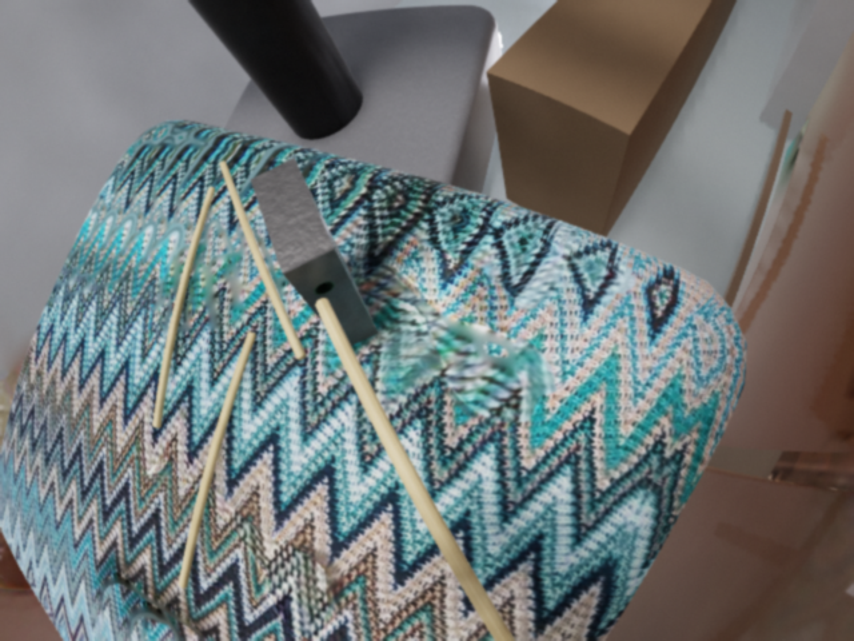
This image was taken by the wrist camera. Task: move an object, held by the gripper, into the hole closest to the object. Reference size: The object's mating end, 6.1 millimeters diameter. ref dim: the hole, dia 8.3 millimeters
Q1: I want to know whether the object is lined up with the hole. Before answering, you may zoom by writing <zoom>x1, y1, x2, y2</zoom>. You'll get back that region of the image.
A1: <zoom>260, 240, 400, 380</zoom>
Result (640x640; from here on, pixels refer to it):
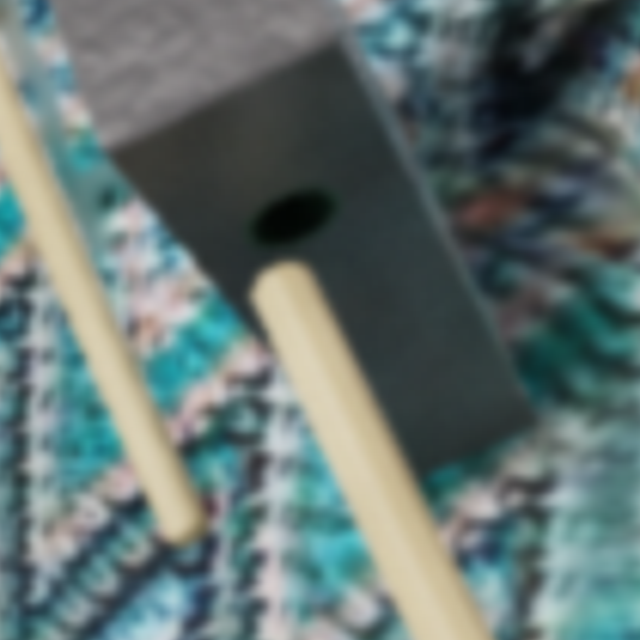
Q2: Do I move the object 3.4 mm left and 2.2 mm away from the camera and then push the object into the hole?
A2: No. That move goes the wrong way. Swing the object's rear end 2° left, pivoting on its leading end. Move the object 3.4 mm right and 2.2 mm away from the camera. Then push it straight in.
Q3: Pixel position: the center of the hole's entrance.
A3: [293, 218]
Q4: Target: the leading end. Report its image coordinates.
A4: [277, 275]
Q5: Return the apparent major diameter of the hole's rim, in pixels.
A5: 90 px
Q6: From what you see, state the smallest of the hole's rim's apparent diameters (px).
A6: 43 px
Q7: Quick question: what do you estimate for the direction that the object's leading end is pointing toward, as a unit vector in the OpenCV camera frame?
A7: [-0.47, -0.83, 0.30]
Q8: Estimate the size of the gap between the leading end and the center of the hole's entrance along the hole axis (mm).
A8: 6.1 mm
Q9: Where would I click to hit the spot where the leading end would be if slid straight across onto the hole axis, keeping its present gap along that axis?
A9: [315, 271]
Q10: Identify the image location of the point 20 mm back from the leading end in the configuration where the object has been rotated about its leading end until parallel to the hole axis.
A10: [356, 462]
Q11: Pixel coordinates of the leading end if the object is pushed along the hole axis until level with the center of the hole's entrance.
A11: [255, 222]
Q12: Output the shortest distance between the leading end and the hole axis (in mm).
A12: 4.0 mm
